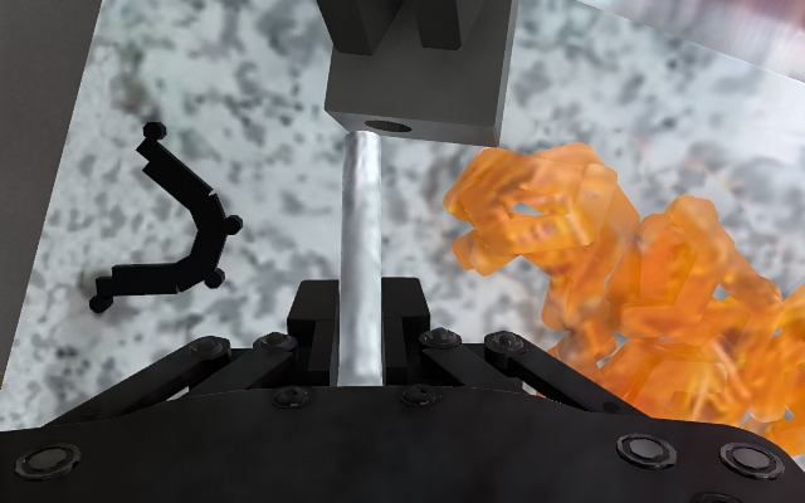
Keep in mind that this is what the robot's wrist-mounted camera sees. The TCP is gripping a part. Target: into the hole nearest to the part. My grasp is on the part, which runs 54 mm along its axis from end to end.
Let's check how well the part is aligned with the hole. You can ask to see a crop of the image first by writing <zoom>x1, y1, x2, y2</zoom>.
<zoom>240, 60, 450, 270</zoom>
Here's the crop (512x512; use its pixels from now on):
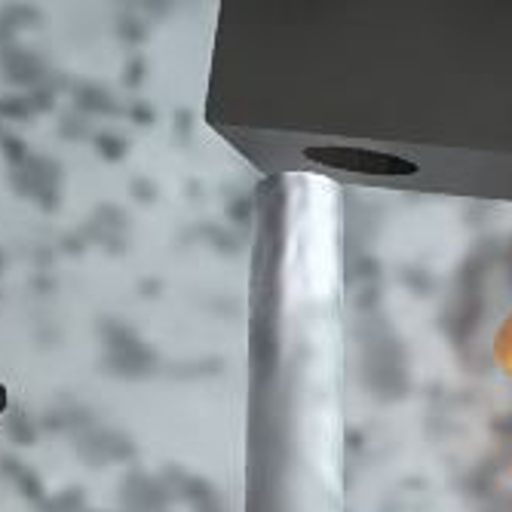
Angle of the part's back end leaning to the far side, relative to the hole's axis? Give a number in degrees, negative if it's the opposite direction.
-16.5
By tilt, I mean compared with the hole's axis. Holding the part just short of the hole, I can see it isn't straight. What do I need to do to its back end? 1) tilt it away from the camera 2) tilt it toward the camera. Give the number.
1
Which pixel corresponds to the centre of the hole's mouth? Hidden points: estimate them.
(360,161)
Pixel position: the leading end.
(297,192)
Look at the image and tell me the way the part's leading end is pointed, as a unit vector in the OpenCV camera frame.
[-0.01, -0.95, 0.30]
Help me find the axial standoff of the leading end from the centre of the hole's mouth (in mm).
3.5
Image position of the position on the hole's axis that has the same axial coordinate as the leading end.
(354,200)
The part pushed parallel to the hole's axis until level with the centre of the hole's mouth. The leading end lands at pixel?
(303,153)
